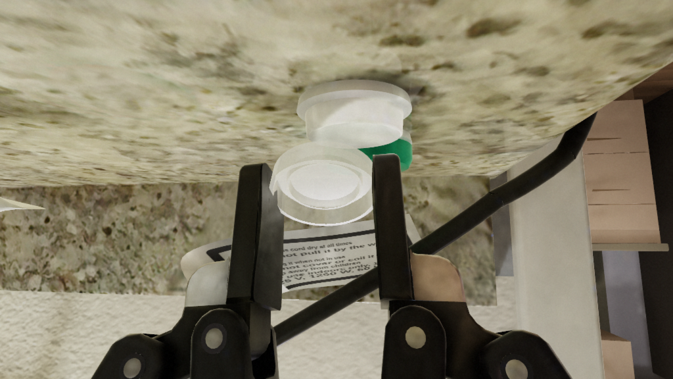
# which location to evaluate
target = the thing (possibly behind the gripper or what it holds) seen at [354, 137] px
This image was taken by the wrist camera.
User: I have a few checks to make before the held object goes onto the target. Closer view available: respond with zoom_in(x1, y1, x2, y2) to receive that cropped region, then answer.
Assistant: zoom_in(230, 50, 460, 280)
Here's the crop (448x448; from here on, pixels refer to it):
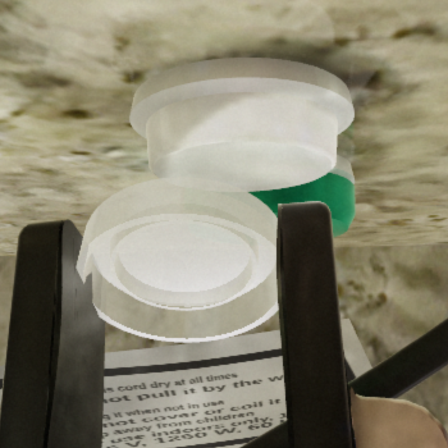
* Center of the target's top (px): (241, 169)
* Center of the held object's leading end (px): (184, 247)
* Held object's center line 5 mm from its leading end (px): (183, 274)
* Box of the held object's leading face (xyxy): [83, 176, 285, 304]
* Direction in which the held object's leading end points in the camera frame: [0.01, -0.81, 0.59]
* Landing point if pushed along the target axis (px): (185, 184)

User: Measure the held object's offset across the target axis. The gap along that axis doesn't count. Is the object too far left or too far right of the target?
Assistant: left

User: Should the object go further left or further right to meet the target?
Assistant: right

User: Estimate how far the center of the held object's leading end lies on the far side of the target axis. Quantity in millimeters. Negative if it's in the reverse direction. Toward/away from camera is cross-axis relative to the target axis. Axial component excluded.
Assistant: 8.1

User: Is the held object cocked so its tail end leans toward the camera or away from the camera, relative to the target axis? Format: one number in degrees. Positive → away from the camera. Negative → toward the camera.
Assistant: -28

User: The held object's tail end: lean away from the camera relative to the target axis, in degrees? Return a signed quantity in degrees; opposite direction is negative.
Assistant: -28
